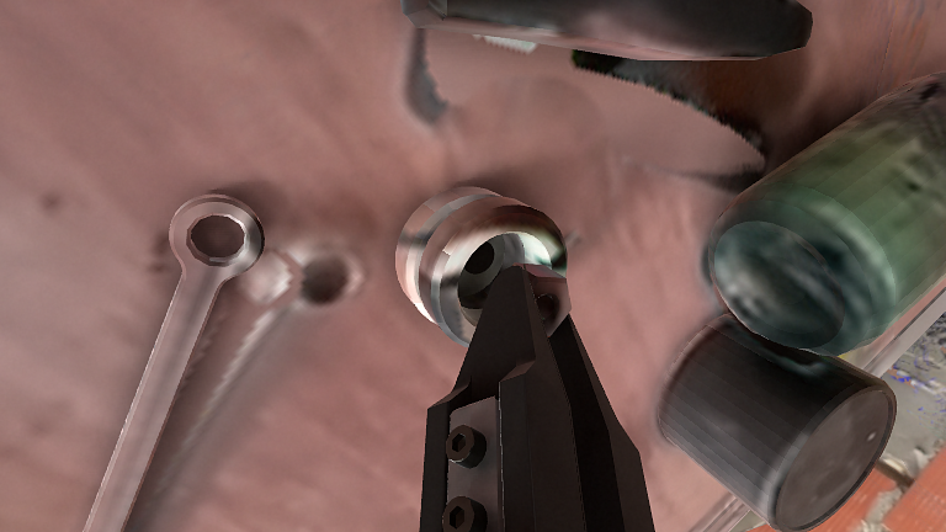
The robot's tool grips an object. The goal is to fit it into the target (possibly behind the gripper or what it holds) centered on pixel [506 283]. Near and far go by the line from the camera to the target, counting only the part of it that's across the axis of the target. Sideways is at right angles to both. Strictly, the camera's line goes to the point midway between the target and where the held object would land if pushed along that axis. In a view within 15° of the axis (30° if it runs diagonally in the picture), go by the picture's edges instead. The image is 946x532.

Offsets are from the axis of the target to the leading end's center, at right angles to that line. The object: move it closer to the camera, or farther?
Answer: Farther

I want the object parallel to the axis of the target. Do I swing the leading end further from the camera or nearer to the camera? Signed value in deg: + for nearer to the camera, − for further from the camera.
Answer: 0

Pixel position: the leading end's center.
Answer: [519, 291]

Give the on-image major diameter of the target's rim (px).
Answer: 105 px

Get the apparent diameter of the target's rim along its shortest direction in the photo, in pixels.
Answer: 83 px

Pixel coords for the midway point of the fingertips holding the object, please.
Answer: [534, 279]

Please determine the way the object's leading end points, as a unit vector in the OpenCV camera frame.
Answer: [-0.45, -0.34, 0.83]

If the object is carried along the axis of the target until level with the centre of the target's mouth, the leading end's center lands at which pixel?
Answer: [502, 277]

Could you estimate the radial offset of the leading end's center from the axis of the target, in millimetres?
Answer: 2.0 mm
